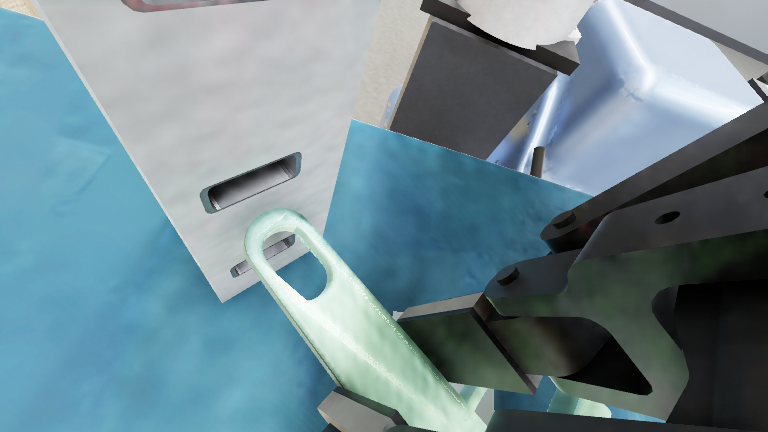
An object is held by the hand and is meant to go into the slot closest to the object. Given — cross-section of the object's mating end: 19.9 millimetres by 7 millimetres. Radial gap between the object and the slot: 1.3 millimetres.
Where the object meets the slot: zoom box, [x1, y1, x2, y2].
[140, 62, 510, 432]
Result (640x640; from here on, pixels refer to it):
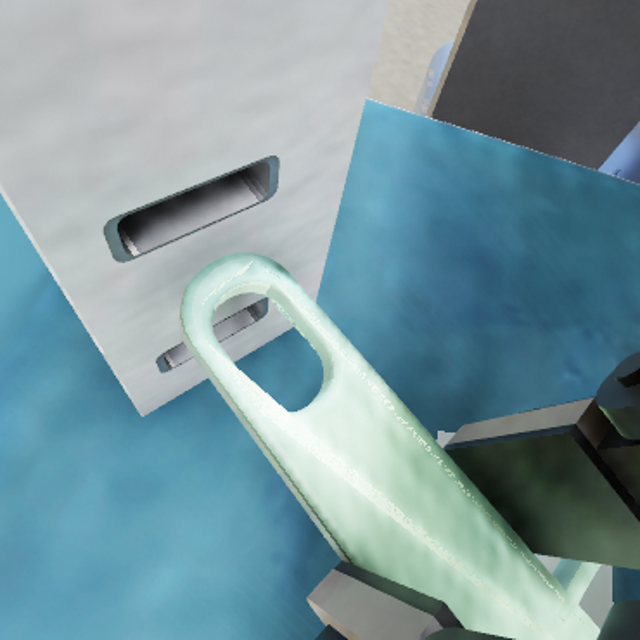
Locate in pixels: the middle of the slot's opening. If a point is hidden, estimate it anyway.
[201, 207]
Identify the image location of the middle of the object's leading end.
[210, 266]
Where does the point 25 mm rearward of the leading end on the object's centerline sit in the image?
[305, 393]
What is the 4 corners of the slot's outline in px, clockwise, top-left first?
[113, 220], [270, 158], [268, 197], [127, 259]
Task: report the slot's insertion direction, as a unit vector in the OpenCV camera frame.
[-0.63, -0.74, 0.24]
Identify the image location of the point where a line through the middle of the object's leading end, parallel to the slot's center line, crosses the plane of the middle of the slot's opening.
[198, 250]
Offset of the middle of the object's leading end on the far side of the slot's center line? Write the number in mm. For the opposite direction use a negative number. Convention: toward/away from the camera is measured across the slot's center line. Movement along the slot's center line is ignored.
10.1
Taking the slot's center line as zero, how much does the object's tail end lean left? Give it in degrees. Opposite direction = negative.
-1
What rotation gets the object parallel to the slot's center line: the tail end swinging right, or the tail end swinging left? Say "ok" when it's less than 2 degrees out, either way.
ok
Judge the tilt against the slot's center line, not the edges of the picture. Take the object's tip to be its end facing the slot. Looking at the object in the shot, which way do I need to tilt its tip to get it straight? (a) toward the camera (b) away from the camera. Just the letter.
b
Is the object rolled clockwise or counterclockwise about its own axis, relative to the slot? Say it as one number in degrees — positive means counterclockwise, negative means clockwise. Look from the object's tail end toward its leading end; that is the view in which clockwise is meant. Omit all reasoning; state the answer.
-2
